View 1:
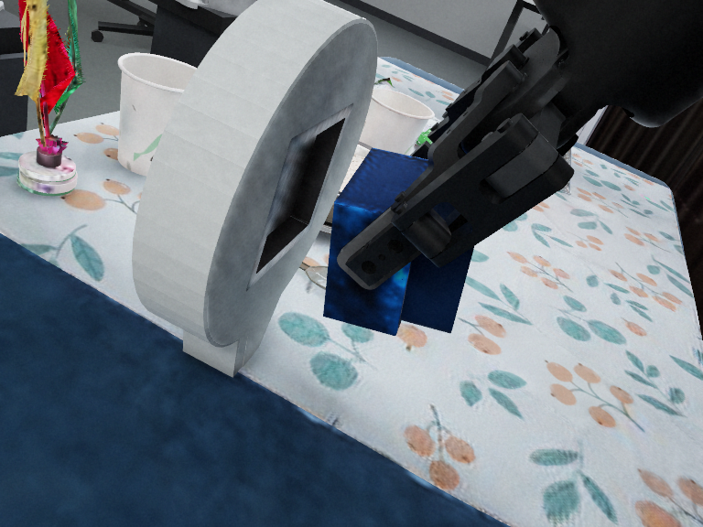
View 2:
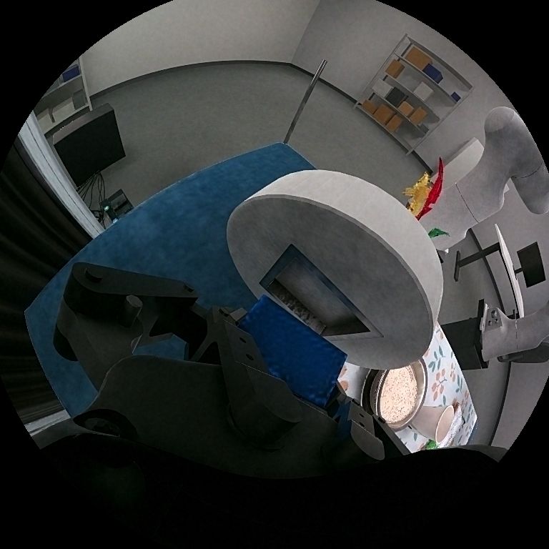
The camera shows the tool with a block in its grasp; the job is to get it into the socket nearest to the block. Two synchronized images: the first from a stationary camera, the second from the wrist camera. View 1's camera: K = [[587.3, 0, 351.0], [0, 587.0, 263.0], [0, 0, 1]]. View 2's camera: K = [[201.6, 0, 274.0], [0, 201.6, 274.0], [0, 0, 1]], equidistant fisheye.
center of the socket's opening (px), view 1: x=302, y=192
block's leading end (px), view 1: x=348, y=230
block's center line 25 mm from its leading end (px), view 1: x=397, y=242
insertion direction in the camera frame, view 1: [-0.89, -0.44, 0.12]
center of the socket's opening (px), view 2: x=311, y=306
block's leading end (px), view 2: x=287, y=339
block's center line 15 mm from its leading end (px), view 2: x=276, y=356
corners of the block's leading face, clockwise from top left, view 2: x=263, y=293, x=348, y=355, x=302, y=368, x=243, y=325
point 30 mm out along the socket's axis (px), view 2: x=285, y=339
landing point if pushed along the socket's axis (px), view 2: x=309, y=311
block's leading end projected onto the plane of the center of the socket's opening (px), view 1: x=300, y=206
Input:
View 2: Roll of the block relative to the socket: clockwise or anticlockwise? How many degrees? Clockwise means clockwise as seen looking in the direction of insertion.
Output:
6 degrees anticlockwise
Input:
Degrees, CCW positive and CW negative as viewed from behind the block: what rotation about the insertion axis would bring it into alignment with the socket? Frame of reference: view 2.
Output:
-6°
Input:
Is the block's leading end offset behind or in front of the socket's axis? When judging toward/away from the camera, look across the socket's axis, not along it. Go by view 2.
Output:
behind
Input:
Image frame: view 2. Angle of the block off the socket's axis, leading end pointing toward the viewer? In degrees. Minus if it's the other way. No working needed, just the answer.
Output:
-10
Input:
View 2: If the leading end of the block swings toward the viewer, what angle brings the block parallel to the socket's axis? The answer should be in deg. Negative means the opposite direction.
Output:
+10
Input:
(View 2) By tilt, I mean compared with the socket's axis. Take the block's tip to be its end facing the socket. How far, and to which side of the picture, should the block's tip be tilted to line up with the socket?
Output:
6° to the right
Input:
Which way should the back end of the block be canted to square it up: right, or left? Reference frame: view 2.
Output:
It should be canted left.
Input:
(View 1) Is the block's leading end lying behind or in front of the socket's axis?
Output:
behind
